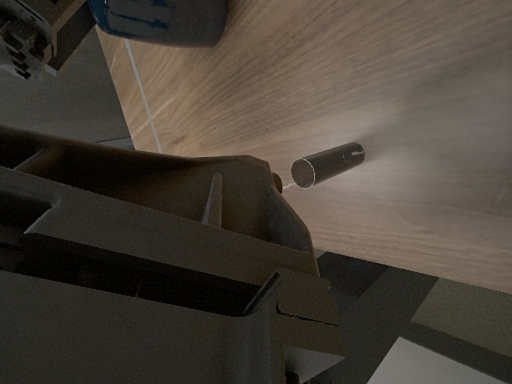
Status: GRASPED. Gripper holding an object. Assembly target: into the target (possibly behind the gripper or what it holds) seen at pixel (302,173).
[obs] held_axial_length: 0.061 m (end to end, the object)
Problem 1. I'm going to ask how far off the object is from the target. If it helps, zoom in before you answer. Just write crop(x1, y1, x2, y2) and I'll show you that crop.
crop(240, 130, 350, 240)
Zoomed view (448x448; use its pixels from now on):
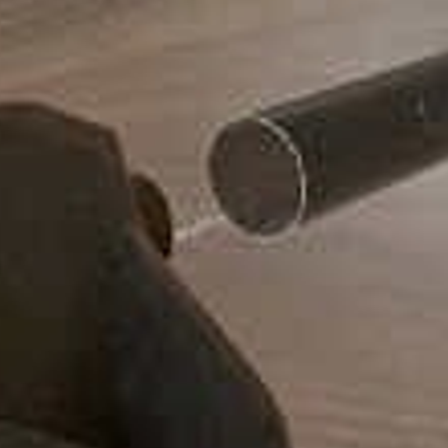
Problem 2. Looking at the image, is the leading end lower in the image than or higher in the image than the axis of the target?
lower
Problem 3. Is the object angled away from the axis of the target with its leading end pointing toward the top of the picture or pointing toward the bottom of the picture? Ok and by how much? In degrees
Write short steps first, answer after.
Leading end at (133, 232)
10 mm back along its center line: (72, 235)
If it were straight, that would be at (75, 254)
The difference has a component of 19.3 px toward the top of the picture
At about 8.03 px/mm, that's 19.3 / 8.03 = 2.4 mm
Its back end leans asin(2.4 / 10) = 14° that way, so its leading end points toward the bottom of the picture
Answer: down, 14 degrees
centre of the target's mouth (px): (252, 178)
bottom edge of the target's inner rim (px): (274, 236)
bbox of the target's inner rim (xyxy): [208, 119, 301, 237]
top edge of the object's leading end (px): (122, 173)
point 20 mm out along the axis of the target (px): (155, 216)
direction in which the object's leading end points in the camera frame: [0.80, -0.05, 0.59]
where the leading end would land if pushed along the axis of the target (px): (263, 182)
